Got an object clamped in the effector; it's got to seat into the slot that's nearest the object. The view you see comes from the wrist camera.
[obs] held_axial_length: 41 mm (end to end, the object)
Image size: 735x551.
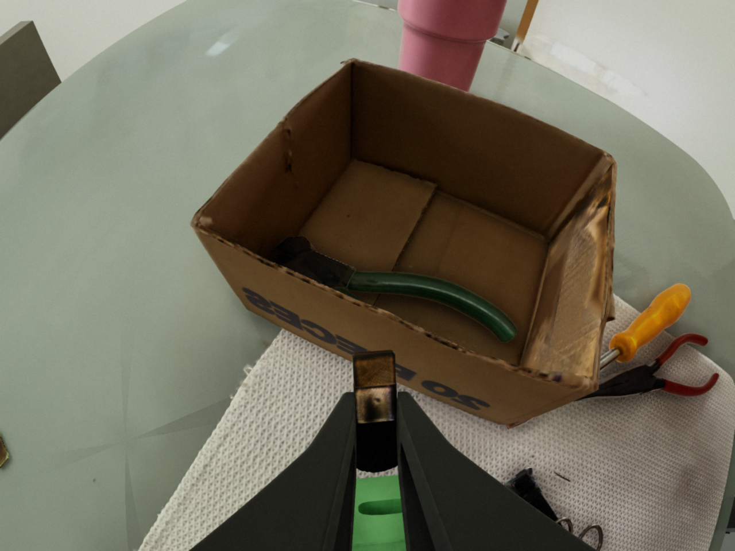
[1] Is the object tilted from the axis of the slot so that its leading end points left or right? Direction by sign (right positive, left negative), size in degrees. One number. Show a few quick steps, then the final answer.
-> Leading end at (378, 469)
30 mm back along its center line: (375, 387)
If it were straight, that would be at (377, 387)
The difference has a component of 2.6 px left
At about 3.48 px/mm, that's 2.6 / 3.48 = 0.7 mm
Its rear end leans asin(0.7 / 30) = 1° that way, so its leading end points right
Answer: 1
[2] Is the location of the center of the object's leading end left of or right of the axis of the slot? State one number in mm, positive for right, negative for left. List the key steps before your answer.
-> Leading end at (378, 469), slot at (388, 506)
Gap along the axis ≈ 25.8 mm
Pushed straight in, it lands at (378, 522)
Its miss has a component of 9.9 px left
Scale that way ≈ 2.75 px/mm
Offset = 9.9 / 2.75 = 3.6 mm
Answer: -3.6
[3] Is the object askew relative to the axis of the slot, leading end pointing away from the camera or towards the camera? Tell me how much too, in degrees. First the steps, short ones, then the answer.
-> If it were straight, the object would be seen about 52° from end-on
It's seen about 52° from end-on
Its rear end leans 52 - 52 = 0°
Answer: 0 deg
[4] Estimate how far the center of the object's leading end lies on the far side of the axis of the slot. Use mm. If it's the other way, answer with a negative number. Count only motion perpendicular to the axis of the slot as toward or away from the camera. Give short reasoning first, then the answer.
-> Leading end at (378, 469), slot at (388, 506)
Gap along the axis ≈ 25.8 mm
Pushed straight in, it lands at (378, 522)
Its miss has a component of 16.0 px towards the camera
Scale that way ≈ 1.81 px/mm
Offset = 16.0 / 1.81 = 8.8 mm
Answer: -8.8
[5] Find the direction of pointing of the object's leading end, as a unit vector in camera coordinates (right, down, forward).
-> [0.04, 0.99, 0.14]
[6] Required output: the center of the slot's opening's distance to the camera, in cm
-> 14.6 cm
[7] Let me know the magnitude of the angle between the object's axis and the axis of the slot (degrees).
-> 2
